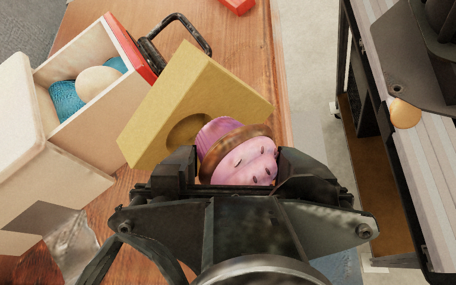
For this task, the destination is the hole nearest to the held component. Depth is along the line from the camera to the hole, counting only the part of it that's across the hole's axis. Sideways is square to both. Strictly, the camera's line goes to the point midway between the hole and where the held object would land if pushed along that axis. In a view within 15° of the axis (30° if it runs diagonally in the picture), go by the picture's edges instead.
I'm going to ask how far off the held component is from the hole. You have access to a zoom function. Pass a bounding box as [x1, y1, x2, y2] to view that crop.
[80, 10, 290, 220]
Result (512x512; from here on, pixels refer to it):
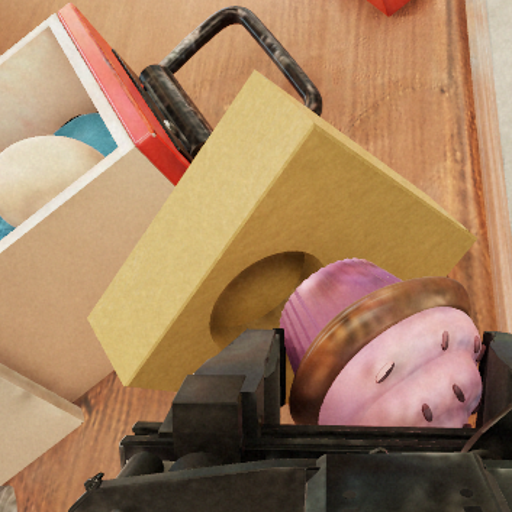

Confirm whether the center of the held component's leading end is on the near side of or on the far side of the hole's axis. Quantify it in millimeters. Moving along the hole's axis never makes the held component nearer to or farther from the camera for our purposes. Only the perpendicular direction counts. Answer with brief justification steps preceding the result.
Leading end at (327, 301), hole at (270, 305)
Gap along the axis ≈ 21.8 mm
Pushed straight in, it lands at (286, 253)
Its miss has a component of 30.4 px to the near side
Scale that way ≈ 2.18 px/mm
Offset = 30.4 / 2.18 = 13.9 mm
Answer: Near side, 13.9 mm

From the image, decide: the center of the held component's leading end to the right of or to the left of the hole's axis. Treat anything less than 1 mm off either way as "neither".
Right

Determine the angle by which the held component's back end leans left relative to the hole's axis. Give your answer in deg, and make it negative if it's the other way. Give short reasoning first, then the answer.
Leading end at (327, 301)
30 mm back along its center line: (394, 382)
If it were straight, that would be at (395, 378)
The difference has a component of 2.7 px left
At about 4.14 px/mm, that's 2.7 / 4.14 = 0.7 mm
Its back end leans asin(0.7 / 30) = 1° that way, so its leading end points right
Answer: 1

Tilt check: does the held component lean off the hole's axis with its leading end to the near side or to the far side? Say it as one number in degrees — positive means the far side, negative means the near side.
-2

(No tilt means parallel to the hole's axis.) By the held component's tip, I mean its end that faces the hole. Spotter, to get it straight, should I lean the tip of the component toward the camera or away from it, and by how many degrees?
Away from the camera, 2°
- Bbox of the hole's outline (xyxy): [209, 251, 326, 354]
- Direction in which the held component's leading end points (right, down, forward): [-0.56, -0.67, 0.49]
